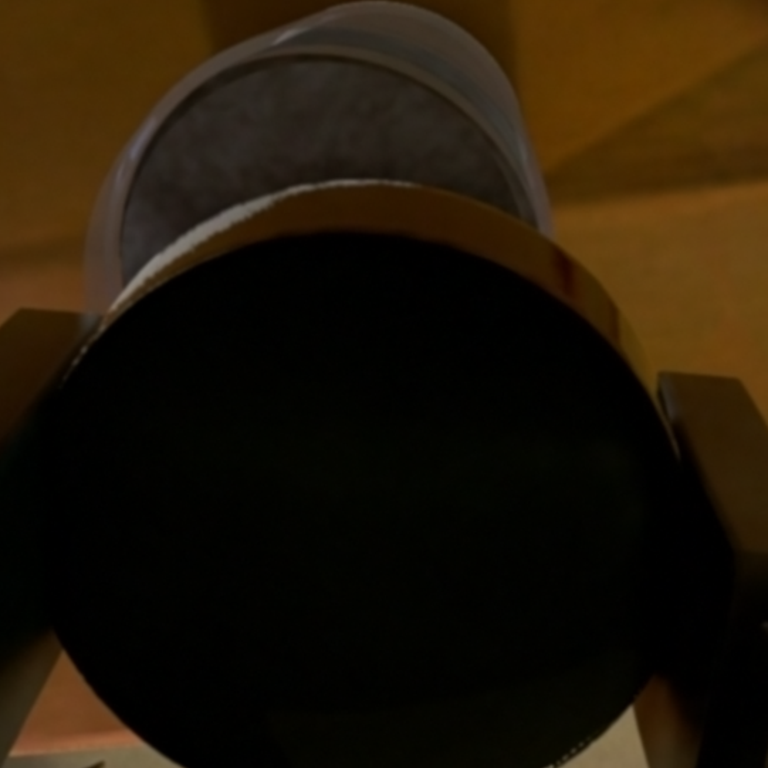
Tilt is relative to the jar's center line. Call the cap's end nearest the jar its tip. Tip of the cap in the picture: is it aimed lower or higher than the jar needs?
higher
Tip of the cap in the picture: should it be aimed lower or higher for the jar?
lower
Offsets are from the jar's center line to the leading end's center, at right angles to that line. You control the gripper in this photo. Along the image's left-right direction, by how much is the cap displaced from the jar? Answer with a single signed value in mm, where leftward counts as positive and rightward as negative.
-5.7 mm
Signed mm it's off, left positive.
-5.7 mm
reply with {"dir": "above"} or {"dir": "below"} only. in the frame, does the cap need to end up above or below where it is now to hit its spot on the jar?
{"dir": "above"}
